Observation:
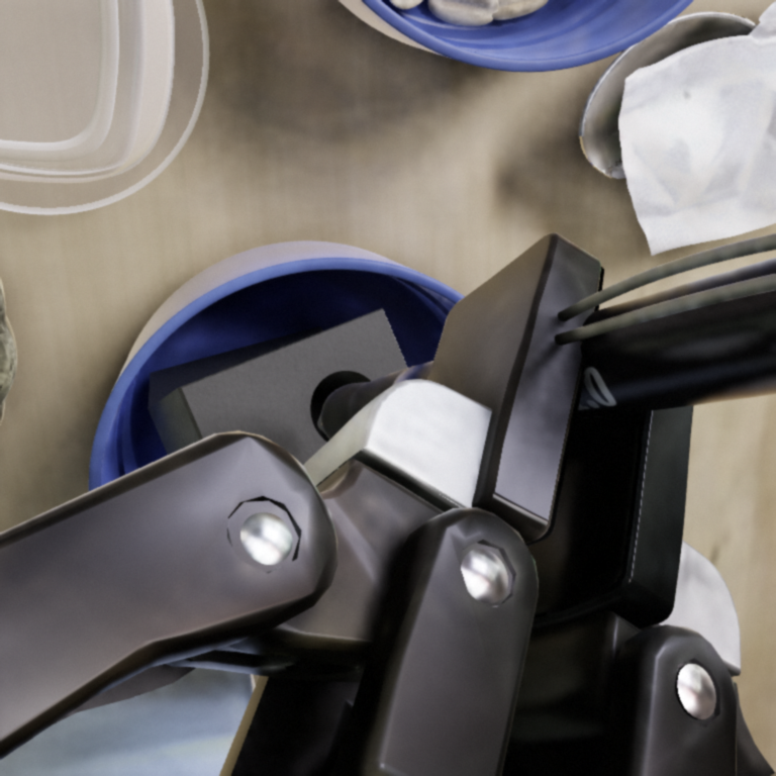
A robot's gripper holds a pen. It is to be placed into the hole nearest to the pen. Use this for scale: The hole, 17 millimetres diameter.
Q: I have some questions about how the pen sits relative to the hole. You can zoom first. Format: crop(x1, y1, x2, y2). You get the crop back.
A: crop(160, 250, 470, 560)
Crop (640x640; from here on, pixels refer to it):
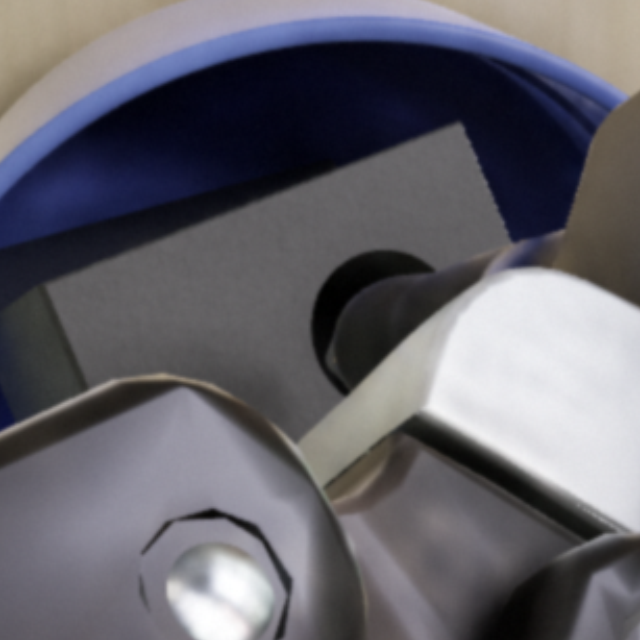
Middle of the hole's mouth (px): [388, 330]
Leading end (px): [338, 358]
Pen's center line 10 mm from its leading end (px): [374, 351]
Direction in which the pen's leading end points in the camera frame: [-0.39, 0.11, 0.91]
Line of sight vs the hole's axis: 22.4°
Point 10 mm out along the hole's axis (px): [425, 319]
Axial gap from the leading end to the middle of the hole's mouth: 10.5 mm
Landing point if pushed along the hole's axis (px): [304, 369]
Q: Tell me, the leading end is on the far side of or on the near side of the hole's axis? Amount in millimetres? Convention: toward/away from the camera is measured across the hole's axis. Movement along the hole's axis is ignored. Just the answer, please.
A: Near side, 10.2 mm
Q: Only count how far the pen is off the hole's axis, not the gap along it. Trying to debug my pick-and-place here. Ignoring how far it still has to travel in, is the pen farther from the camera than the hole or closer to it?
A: Closer
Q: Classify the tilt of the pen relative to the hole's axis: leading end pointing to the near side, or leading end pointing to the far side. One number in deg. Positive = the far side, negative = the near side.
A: 1.1
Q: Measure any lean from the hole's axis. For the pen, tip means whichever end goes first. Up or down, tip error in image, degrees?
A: Up 1.6°
